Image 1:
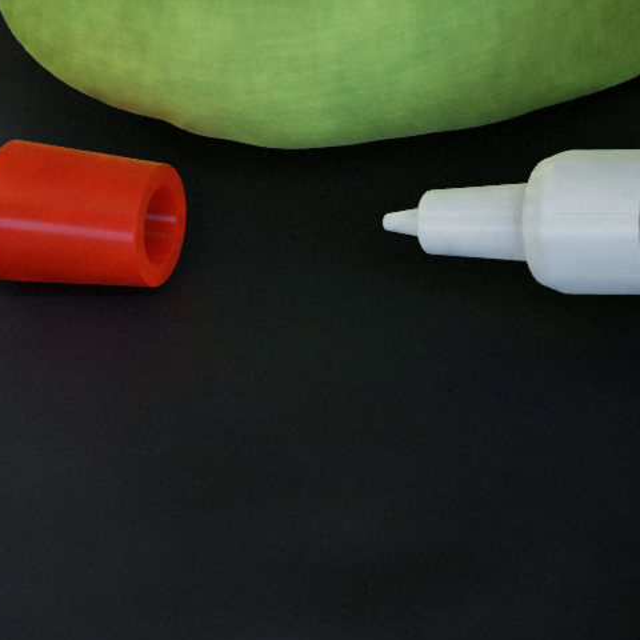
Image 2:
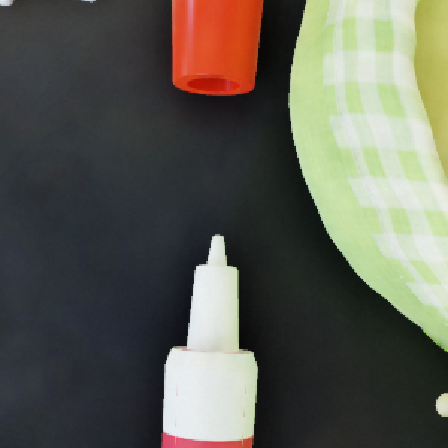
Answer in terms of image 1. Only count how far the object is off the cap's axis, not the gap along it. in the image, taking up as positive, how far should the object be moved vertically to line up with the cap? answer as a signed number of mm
-3.4 mm
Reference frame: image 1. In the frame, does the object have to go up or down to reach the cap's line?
It has to go down in the frame.
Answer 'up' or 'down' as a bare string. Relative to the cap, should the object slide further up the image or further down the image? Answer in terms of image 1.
down
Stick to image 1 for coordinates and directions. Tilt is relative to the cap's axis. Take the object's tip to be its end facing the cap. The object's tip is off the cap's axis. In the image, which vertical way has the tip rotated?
Down
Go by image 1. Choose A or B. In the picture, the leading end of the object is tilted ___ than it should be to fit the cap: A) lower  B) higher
A
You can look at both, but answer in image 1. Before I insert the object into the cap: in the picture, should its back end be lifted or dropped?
Dropped
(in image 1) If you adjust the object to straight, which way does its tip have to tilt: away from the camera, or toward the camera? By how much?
Toward the camera, 4 degrees
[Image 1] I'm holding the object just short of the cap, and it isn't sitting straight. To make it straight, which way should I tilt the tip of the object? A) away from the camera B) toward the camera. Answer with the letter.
B
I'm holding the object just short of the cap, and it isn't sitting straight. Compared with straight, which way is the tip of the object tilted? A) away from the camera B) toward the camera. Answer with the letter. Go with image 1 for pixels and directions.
A
